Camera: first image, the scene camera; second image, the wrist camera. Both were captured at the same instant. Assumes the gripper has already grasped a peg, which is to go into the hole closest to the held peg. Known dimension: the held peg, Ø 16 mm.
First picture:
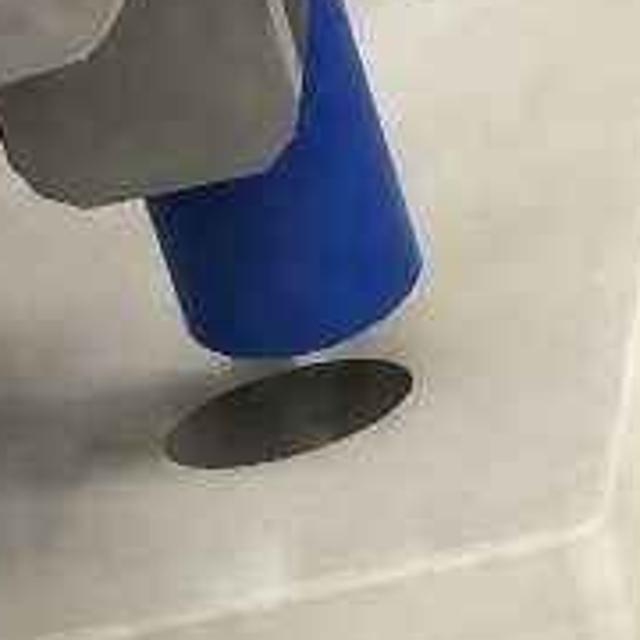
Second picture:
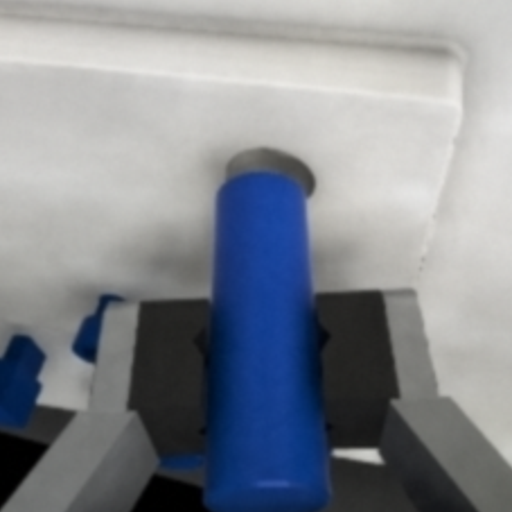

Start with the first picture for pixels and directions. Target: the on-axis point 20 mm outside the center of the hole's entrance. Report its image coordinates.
[205, 131]

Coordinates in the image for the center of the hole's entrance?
[287, 411]

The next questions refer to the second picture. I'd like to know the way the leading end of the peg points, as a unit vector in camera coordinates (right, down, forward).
[-0.03, -0.74, 0.67]

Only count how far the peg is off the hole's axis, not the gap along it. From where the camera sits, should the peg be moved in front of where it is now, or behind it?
behind

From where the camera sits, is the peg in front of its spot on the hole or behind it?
in front

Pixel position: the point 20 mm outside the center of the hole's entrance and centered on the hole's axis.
[249, 270]

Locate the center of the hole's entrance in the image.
[269, 179]

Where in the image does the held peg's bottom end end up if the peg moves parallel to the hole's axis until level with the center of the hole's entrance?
[268, 167]

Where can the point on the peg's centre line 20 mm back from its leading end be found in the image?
[262, 300]

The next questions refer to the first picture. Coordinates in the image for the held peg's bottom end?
[305, 294]

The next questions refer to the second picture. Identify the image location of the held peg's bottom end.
[260, 200]

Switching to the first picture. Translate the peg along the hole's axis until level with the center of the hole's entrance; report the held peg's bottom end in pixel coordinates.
[336, 399]

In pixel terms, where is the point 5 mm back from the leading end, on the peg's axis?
[285, 230]

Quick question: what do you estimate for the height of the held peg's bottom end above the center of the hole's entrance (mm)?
8

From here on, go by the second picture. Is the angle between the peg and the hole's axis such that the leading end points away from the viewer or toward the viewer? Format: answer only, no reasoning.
away

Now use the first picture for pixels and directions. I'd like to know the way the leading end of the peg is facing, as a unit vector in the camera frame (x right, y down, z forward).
[0.23, 0.85, 0.48]

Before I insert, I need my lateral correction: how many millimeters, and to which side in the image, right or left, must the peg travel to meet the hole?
3 mm, left

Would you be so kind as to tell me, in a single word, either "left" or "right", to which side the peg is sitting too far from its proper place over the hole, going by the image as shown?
right

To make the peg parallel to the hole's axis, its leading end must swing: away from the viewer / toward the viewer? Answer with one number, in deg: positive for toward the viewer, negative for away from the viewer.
+11.6

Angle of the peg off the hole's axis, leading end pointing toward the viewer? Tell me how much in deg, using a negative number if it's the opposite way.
-11.6
